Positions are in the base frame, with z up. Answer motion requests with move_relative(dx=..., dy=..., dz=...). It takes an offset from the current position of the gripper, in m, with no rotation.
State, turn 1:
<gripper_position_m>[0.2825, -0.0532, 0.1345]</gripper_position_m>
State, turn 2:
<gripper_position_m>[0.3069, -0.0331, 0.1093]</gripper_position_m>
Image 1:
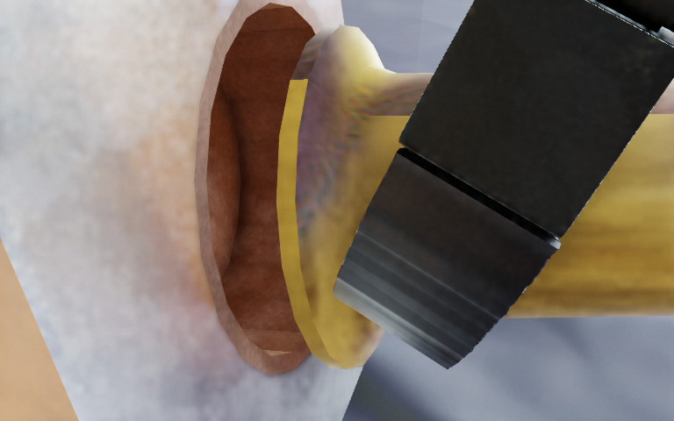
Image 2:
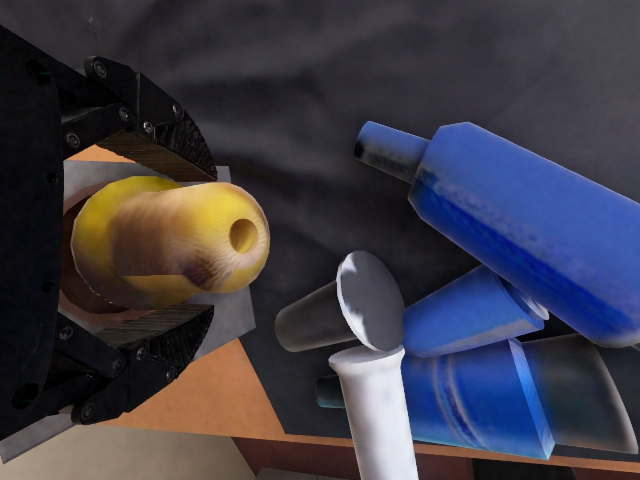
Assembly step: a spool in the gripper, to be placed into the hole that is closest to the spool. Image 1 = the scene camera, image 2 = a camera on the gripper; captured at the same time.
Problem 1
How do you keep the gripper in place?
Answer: move_relative(dx=0.0000, dy=0.0000, dz=0.0000)
